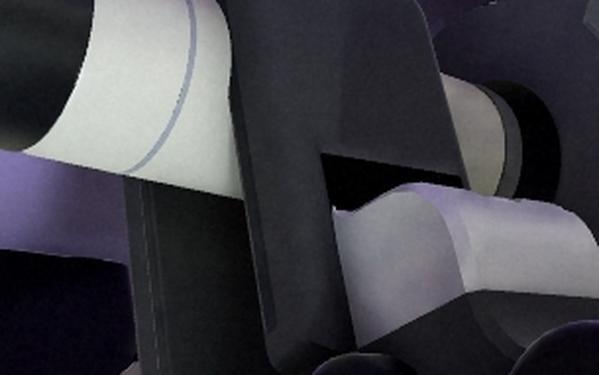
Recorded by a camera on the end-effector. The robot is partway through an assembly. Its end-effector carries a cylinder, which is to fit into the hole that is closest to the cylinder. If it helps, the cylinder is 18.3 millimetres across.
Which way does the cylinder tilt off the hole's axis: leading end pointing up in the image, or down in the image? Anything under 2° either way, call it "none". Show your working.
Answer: Leading end at x=464, y=164
50 mm back along its center line: x=55, y=51
If it were straight, that would be at x=60, y=83
The difference has a component of 30.4 px up in the image
At about 11.85 px/mm, that's 30.4 / 11.85 = 2.6 mm
Its back end leans asin(2.6 / 50) = 3° that way, so its leading end points down in the image
=> down

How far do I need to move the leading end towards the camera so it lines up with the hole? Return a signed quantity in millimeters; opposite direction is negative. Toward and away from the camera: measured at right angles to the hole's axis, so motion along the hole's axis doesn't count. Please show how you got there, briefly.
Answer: Leading end at x=464, y=164, hole at x=489, y=167
Gap along the axis ≈ 1.3 mm
Pushed straight in, it lands at x=472, y=166
Its miss has a component of 17.4 px farther from the camera
Scale that way ≈ 6.54 px/mm
Offset = 17.4 / 6.54 = 2.7 mm
=> 2.7

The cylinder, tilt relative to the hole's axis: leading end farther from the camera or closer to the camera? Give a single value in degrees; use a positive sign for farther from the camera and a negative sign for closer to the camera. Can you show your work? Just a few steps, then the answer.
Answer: If it were straight, the cylinder would be seen about 43° from end-on
It's seen about 46° from end-on
Its back end leans 46 - 43 = 3° farther from the camera, so its leading end points closer to the camera
=> -3
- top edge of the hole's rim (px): x=506, y=80
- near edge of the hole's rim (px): x=559, y=181
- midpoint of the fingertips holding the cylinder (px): x=267, y=42
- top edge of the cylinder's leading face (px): x=482, y=86
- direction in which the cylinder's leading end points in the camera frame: [0.75, 0.25, 0.61]
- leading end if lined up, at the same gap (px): x=481, y=165
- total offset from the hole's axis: 2.7 mm
